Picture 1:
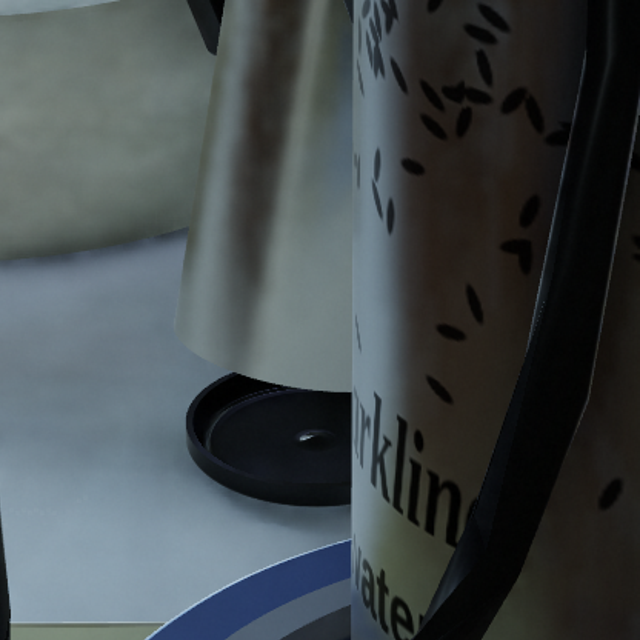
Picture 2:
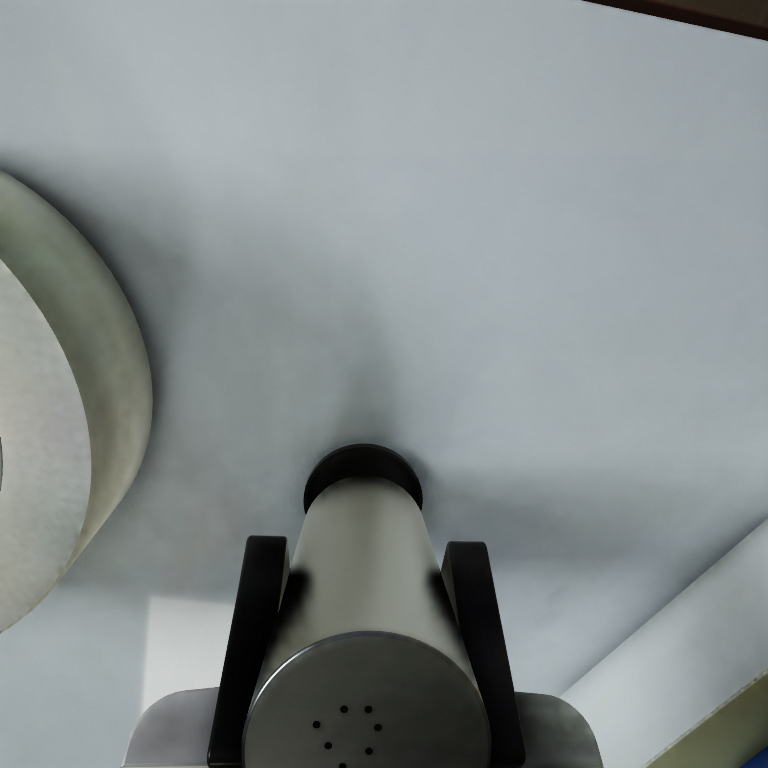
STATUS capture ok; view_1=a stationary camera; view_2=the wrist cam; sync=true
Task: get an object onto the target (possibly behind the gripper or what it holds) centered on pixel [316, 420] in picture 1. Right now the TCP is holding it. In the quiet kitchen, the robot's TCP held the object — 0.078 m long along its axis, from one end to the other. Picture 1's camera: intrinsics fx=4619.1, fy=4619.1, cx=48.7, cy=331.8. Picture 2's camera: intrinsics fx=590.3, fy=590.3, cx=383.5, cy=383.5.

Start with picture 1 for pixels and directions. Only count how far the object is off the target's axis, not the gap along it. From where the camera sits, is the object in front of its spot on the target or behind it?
in front
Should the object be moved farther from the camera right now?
Yes
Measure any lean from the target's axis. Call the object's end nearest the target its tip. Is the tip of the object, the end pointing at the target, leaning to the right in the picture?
No
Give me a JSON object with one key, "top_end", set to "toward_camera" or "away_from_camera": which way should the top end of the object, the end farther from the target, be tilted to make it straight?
{"top_end": "toward_camera"}
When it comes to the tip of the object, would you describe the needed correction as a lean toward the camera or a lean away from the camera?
Away
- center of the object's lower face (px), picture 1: [299, 343]
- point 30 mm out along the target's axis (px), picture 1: [316, 206]
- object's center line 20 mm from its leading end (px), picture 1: [325, 191]
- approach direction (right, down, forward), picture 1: [0.03, 0.88, 0.47]
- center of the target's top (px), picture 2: [363, 502]
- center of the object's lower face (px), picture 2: [364, 535]
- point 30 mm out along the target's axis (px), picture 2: [363, 567]
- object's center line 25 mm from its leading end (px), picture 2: [364, 576]
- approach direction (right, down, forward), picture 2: [-0.04, -0.31, 0.95]
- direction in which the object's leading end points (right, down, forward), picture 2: [-0.04, -0.10, 0.99]
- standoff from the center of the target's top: 12.1 mm
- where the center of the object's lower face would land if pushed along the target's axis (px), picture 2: [363, 511]
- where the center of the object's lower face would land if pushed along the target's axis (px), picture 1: [299, 428]
